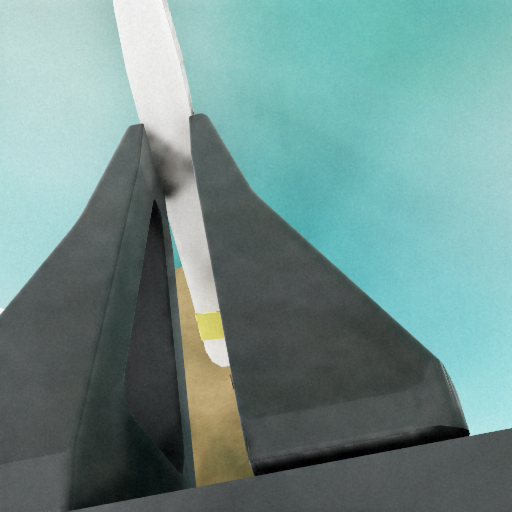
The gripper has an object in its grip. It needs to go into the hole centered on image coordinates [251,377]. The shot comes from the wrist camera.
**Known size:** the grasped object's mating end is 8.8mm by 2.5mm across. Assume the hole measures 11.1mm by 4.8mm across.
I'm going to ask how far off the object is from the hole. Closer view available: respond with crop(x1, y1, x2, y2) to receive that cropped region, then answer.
crop(160, 270, 330, 440)
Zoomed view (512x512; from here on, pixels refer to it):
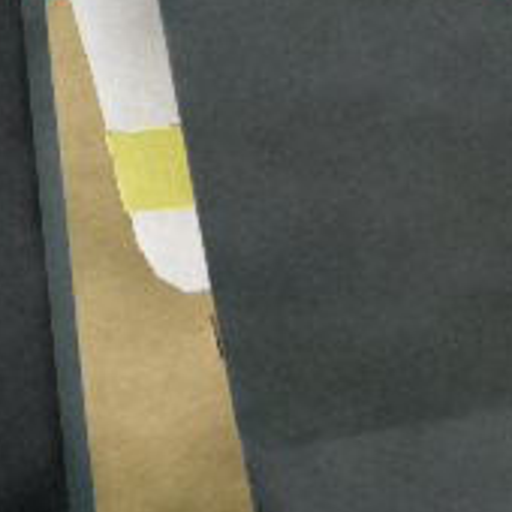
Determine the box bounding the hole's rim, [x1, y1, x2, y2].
[208, 289, 345, 360]
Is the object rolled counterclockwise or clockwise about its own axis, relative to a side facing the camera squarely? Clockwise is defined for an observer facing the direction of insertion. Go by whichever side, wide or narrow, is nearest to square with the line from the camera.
Clockwise
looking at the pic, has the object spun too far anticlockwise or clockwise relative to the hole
clockwise
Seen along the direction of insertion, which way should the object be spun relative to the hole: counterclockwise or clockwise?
It should be spun counterclockwise.
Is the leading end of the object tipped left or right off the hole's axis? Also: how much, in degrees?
1 degree left
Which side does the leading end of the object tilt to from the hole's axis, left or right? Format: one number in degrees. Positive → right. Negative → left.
-1
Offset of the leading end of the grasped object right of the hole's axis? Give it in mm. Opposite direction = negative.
-5.3
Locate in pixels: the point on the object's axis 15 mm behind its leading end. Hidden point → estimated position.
(167, 153)
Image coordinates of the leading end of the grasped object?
(199, 281)
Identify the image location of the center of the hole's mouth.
(276, 324)
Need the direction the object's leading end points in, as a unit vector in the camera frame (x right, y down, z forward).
[0.14, 0.79, 0.60]
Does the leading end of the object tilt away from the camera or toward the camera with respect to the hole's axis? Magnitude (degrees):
3 degrees toward
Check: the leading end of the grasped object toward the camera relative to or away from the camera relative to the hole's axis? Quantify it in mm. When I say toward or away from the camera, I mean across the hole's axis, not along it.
5.3 mm away
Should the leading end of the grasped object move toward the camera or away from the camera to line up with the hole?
Toward
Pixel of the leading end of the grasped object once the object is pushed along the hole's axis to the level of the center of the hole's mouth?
(203, 294)
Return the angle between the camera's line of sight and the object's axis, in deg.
44
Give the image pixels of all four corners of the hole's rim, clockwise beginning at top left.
(208, 315), (336, 289), (345, 334), (214, 360)
